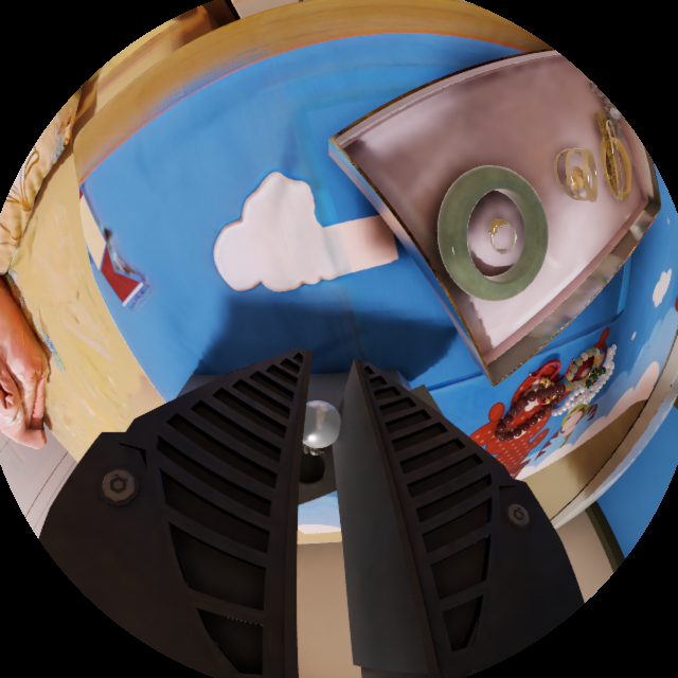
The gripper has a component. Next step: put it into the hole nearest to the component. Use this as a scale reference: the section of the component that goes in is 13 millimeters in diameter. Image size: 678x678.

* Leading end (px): [311, 452]
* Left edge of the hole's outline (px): [285, 461]
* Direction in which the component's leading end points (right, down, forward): [-0.19, 0.84, 0.50]
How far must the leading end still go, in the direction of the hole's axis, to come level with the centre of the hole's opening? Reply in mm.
Unclear when looking along the axis: probably 15 to 27 mm. A look from the side would settle it.
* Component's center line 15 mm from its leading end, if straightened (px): [314, 440]
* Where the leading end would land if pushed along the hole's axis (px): [308, 464]
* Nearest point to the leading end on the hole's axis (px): [310, 451]
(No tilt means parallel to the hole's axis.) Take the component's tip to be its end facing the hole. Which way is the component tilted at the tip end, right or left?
Left
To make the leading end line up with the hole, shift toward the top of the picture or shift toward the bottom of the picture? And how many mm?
0.3 mm up
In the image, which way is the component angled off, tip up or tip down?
Tip down
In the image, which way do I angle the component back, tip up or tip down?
Tip up
